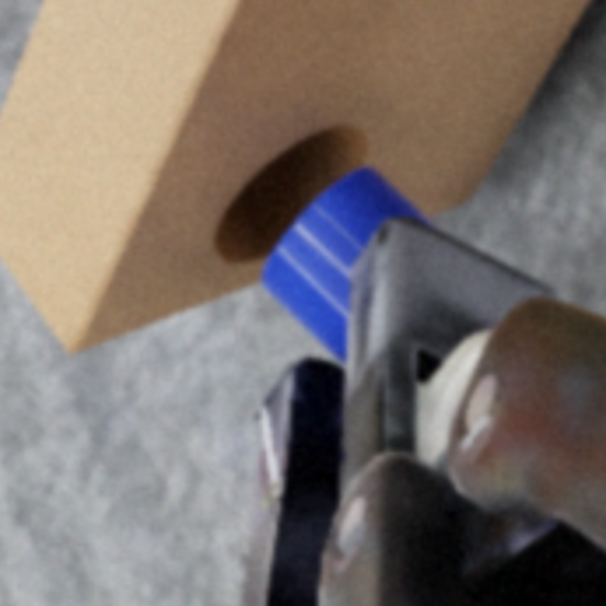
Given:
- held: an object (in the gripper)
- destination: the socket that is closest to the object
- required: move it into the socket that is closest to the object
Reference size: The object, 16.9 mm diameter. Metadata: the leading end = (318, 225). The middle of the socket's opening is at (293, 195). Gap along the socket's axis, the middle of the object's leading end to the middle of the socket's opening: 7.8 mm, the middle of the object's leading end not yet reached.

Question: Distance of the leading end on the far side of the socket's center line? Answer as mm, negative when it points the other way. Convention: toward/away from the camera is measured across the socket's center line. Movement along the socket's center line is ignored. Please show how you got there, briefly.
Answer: Leading end at (318, 225), socket at (293, 195)
Gap along the axis ≈ 7.8 mm
Pushed straight in, it lands at (274, 174)
Its miss has a component of 27.8 px towards the camera
Scale that way ≈ 3.77 px/mm
Offset = 27.8 / 3.77 = 7.4 mm
So: -7.4
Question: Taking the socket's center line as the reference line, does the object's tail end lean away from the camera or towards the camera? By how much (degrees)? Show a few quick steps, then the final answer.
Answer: If it were straight, the object would be seen about 67° from end-on
It's seen about 76° from end-on
Its tail end leans 76 - 67 = 9° away from the camera, so its leading end points towards the camera
So: 9° away
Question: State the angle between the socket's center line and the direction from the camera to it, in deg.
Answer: 66
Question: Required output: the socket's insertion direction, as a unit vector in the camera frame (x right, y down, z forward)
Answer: [-0.64, -0.62, 0.46]
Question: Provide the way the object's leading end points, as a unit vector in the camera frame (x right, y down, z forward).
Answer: [-0.73, -0.61, 0.30]
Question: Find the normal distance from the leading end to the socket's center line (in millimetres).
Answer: 7.4
